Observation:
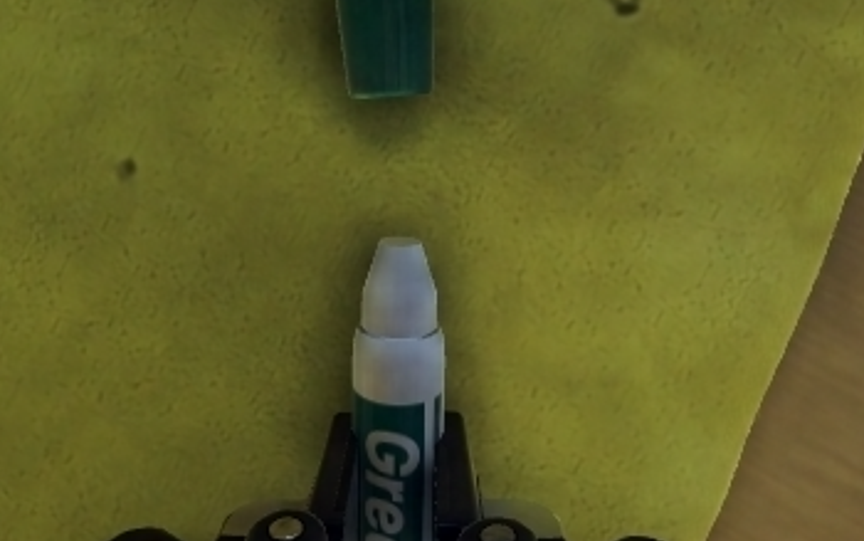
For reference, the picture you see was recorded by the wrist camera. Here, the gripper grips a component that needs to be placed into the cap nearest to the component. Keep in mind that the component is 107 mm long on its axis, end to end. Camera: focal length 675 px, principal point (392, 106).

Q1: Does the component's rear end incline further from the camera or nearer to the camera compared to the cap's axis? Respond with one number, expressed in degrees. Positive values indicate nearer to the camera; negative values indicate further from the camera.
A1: -1
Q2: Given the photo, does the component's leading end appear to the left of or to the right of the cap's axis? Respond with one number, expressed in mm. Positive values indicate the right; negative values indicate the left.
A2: -0.1
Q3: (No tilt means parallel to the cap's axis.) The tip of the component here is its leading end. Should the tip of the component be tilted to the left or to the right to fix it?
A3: The tip should be tilted to the left.
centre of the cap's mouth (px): (391, 95)
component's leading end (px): (399, 241)
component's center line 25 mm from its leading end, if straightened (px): (407, 369)
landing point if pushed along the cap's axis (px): (390, 95)
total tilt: 4°
